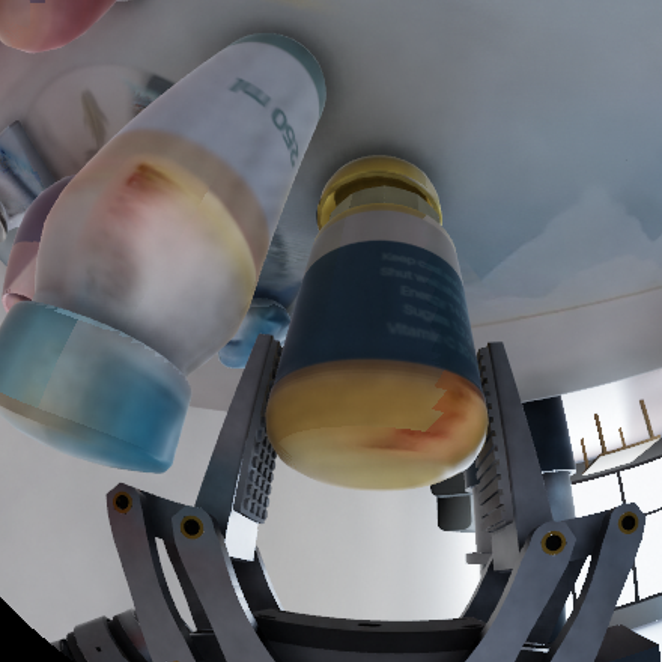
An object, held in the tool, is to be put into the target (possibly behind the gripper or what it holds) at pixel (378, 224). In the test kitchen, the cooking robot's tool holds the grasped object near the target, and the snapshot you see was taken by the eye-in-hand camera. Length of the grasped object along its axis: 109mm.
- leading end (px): [384, 236]
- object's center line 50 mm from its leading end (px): [380, 316]
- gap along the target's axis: 7.9 mm
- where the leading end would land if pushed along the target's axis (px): [385, 225]
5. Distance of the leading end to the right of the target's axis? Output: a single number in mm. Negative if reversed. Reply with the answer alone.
+3.1
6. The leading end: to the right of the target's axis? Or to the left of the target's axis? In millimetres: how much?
right, 3.1 mm
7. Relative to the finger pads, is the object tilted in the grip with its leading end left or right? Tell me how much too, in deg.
0°
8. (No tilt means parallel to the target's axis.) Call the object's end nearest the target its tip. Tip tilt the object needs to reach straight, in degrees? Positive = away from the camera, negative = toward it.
-7°
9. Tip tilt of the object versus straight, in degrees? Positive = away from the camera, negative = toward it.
+7°
